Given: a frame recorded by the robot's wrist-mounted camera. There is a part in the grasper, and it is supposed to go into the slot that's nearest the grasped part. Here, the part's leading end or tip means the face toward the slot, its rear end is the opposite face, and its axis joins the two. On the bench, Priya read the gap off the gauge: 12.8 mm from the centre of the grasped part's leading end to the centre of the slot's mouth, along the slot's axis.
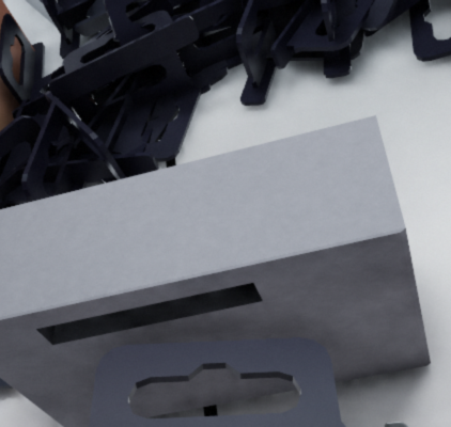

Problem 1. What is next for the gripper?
Swing the part's rear end 7.0° further from the camera, pivoting on its leading end. Twist it 16.3° anticlockwise, as seen from its rear end. Move the part 12.5 mm to the left and 10.7 mm further from the camera. Then slide it straight in.
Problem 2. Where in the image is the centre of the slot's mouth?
(148, 315)
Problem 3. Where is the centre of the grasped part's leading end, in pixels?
(214, 344)
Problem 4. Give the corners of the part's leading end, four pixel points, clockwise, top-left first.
(108, 345), (318, 336), (317, 342), (109, 351)
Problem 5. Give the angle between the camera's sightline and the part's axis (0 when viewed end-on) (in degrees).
54.0°
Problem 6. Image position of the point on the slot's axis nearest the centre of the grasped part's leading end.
(146, 373)
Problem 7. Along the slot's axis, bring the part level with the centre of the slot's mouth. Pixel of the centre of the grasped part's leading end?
(211, 284)
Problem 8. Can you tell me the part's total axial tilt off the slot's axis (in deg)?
7.1°
